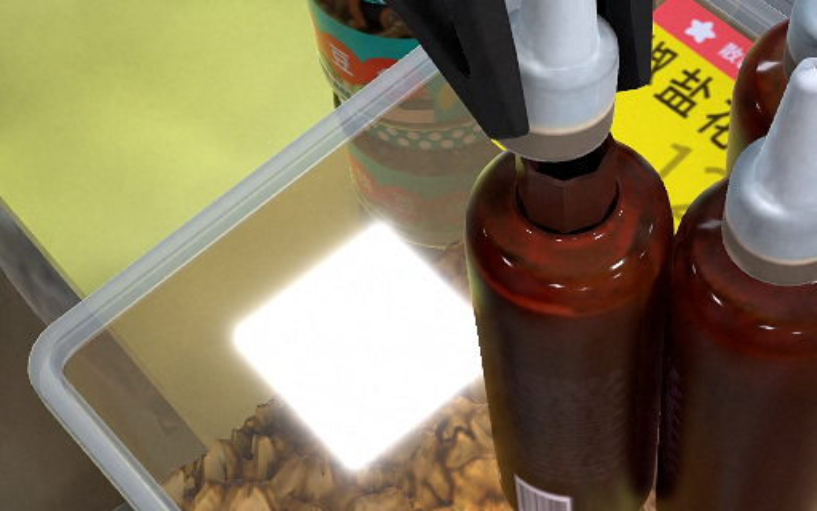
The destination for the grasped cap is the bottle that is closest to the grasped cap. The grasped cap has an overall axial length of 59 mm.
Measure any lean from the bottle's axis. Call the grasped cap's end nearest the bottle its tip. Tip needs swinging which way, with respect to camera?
Away from the camera.
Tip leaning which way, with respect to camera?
Toward the camera.
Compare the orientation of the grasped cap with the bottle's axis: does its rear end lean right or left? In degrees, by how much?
right, 5°
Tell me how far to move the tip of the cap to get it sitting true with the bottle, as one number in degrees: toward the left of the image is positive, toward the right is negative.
-5°
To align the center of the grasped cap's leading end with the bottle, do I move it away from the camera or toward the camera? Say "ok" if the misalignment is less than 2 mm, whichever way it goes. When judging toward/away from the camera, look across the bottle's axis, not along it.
ok
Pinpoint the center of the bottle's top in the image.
(565, 144)
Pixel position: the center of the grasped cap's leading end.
(547, 115)
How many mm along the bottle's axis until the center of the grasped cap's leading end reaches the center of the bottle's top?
11.0 mm
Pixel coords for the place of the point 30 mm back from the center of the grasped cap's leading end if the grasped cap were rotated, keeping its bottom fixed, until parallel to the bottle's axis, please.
(543, 24)
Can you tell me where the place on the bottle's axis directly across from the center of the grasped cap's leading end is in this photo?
(564, 114)
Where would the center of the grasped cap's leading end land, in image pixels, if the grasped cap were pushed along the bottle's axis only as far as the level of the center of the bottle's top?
(549, 146)
